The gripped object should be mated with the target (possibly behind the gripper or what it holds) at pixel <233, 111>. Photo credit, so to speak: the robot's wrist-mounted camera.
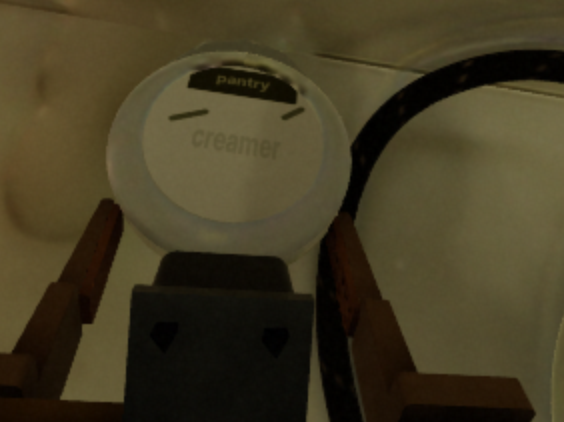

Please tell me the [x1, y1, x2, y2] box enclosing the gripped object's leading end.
[114, 71, 343, 280]

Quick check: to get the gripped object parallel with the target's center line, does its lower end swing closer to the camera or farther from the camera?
Farther

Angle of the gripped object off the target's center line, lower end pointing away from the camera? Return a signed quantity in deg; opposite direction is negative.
-11

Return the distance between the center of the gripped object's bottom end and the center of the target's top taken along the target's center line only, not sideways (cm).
1.86 cm

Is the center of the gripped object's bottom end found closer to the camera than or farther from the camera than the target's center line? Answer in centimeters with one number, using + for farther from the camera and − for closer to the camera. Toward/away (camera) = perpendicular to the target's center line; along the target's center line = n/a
-2.82

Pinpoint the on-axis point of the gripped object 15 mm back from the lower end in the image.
[232, 138]

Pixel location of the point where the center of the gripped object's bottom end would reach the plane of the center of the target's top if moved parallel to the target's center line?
[229, 172]

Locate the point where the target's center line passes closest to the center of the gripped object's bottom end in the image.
[235, 93]

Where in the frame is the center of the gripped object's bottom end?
[231, 158]

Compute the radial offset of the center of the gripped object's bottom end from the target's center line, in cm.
2.82 cm
